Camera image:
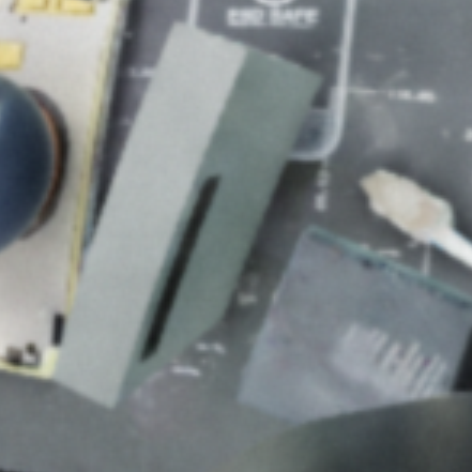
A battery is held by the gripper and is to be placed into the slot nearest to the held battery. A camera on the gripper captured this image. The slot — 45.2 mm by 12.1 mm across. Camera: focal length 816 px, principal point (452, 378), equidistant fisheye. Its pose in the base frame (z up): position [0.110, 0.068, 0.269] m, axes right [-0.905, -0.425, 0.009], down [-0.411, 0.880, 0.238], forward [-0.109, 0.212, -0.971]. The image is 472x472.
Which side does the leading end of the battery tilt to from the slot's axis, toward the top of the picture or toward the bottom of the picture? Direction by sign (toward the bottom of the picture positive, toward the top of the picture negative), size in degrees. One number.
0.2
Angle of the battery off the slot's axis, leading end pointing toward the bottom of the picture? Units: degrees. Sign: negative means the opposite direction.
0.2
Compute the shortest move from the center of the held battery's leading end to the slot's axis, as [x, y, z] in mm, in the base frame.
[0.0, 4.1, -18.7]
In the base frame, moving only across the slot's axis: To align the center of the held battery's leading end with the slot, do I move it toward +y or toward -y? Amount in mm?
+y, 4.1 mm
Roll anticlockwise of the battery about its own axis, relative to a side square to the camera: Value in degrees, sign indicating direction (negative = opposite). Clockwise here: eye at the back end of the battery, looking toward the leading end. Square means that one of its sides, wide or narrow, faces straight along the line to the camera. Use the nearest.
19.2
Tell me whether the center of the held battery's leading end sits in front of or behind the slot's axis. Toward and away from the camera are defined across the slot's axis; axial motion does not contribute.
In front
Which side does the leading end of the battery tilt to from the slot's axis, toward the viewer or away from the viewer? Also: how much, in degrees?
Toward, 0.5 deg
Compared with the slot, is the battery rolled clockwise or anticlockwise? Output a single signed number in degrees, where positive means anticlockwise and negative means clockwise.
1.9
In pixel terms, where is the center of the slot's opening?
(177, 270)
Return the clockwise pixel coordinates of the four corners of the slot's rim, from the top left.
(202, 185), (218, 181), (157, 346), (140, 359)
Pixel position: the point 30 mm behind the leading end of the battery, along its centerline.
(394, 370)
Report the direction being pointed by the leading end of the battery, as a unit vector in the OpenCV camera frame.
[-0.91, -0.41, -0.12]
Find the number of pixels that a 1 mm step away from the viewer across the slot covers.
1.0
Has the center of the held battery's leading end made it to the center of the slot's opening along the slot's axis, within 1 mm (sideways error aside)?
No
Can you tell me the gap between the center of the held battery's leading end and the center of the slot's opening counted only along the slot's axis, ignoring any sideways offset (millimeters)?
26.9 mm
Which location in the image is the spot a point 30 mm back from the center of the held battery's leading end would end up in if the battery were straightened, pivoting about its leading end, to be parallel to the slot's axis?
(394, 370)
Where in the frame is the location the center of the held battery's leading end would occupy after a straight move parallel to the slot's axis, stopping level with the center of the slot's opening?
(157, 262)
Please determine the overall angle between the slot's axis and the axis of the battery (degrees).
0.6 deg
